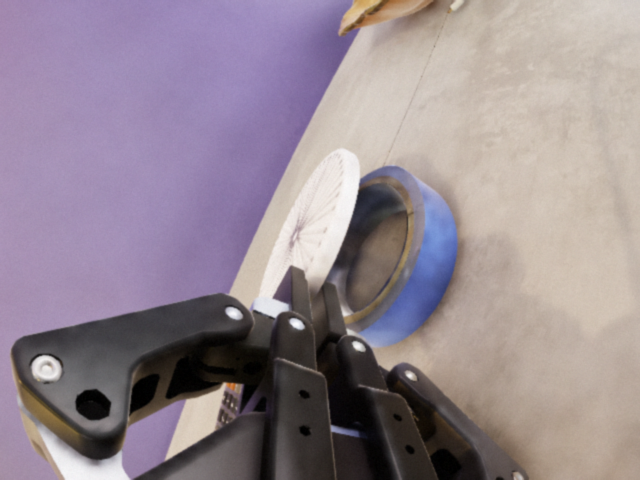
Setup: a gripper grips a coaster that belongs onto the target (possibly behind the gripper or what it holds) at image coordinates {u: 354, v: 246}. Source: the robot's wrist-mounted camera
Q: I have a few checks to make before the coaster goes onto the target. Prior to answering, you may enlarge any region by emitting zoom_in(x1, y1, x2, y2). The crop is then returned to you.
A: zoom_in(180, 90, 500, 410)
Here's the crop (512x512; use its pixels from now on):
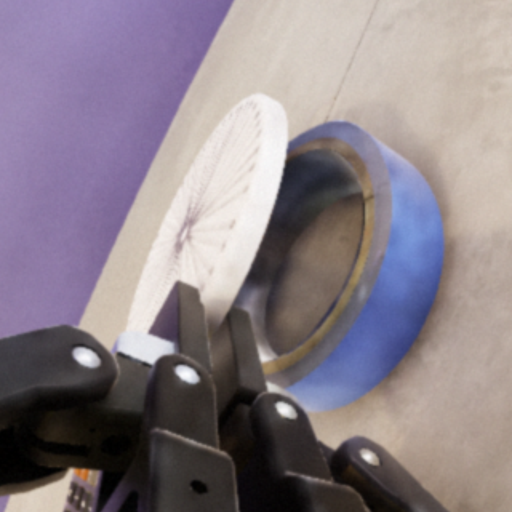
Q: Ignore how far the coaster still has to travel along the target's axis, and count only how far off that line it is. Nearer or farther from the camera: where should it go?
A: nearer
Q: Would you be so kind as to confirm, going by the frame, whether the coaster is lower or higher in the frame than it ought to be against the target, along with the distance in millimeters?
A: Lower, 8.5 mm
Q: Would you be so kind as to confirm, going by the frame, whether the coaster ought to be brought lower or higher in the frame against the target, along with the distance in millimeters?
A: Higher, 8.5 mm
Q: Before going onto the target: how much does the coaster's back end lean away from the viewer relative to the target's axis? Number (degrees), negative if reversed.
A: 10
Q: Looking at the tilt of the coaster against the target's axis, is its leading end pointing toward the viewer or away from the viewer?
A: Toward
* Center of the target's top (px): (278, 250)
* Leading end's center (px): (205, 244)
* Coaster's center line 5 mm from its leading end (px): (191, 238)
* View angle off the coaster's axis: 76°
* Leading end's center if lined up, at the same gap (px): (232, 227)
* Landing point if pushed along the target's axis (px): (249, 264)
